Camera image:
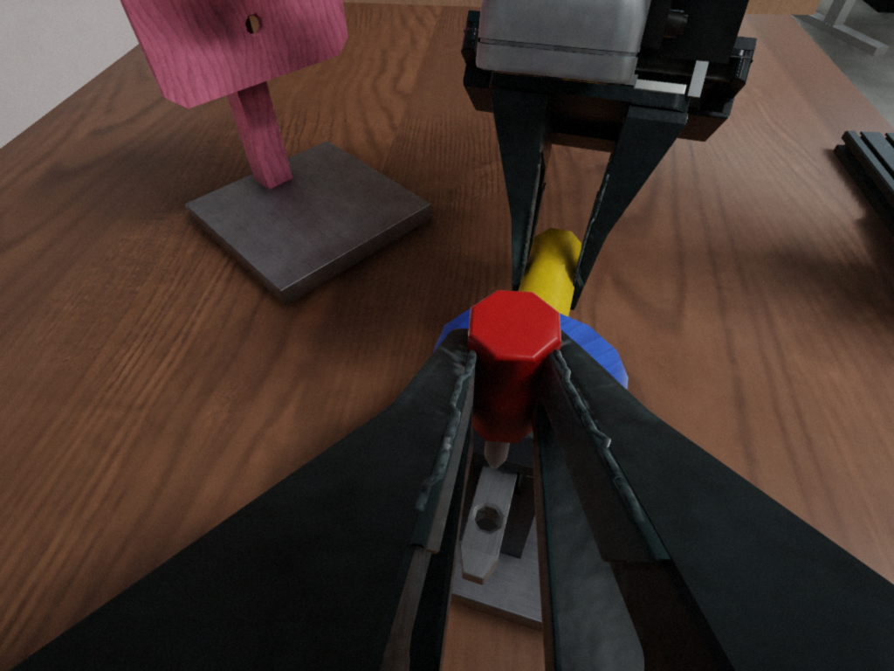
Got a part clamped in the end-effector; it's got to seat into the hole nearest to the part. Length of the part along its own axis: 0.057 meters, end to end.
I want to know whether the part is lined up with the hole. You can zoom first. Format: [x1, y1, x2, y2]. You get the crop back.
[410, 400, 580, 570]
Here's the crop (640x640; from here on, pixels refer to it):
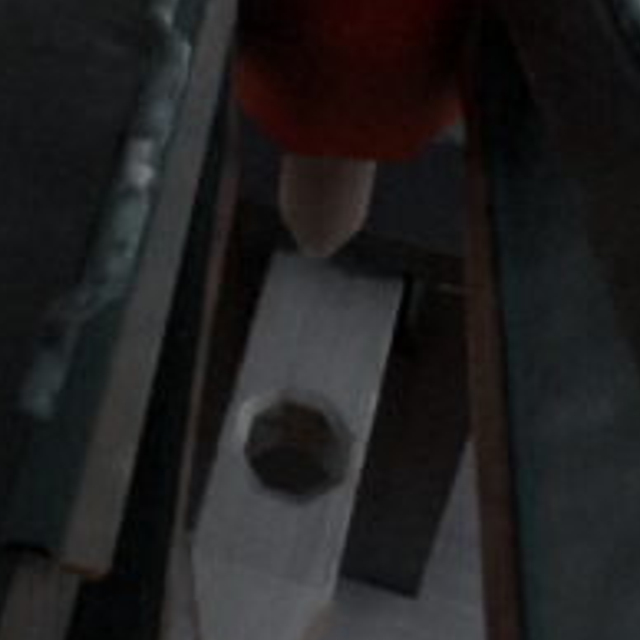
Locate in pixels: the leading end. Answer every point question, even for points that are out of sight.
[317, 242]
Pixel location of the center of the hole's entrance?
[292, 442]
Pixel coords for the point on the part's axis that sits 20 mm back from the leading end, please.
[337, 102]
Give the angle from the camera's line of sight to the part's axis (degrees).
24°
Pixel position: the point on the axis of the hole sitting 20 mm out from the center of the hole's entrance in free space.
[307, 334]
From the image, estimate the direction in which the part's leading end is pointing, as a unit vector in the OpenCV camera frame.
[0.01, 0.61, 0.79]
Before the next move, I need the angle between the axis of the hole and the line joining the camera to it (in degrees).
21°
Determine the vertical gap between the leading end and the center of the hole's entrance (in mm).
28 mm
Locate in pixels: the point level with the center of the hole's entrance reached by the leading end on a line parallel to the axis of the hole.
[293, 407]
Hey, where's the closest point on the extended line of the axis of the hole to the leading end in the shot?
[315, 281]
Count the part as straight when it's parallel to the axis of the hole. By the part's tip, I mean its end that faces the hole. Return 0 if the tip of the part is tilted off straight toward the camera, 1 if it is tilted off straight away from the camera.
1
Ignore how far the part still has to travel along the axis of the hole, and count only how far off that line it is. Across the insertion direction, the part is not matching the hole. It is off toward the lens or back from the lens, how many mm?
Back from the lens, 3 mm.
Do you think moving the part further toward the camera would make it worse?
No
